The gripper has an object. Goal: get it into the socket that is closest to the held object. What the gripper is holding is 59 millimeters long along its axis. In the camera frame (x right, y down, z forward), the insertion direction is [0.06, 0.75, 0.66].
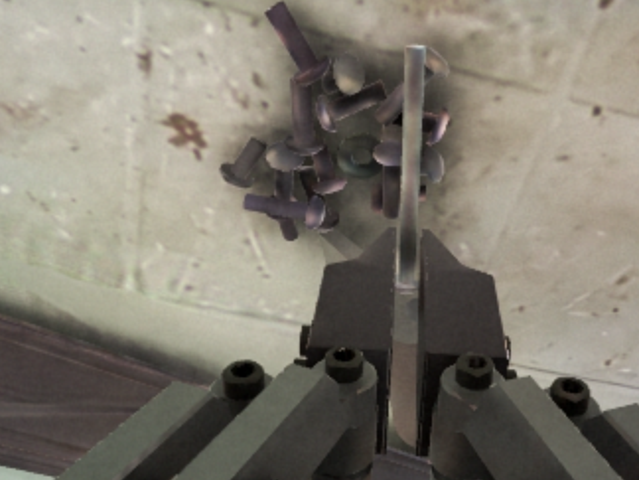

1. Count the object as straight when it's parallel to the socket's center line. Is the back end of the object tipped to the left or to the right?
right
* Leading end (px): (405, 289)
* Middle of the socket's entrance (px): (420, 309)
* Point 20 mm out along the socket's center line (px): (412, 245)
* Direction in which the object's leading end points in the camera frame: [-0.06, 0.78, 0.63]
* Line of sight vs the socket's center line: 45°
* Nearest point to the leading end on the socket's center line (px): (417, 287)
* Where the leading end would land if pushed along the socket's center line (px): (408, 310)
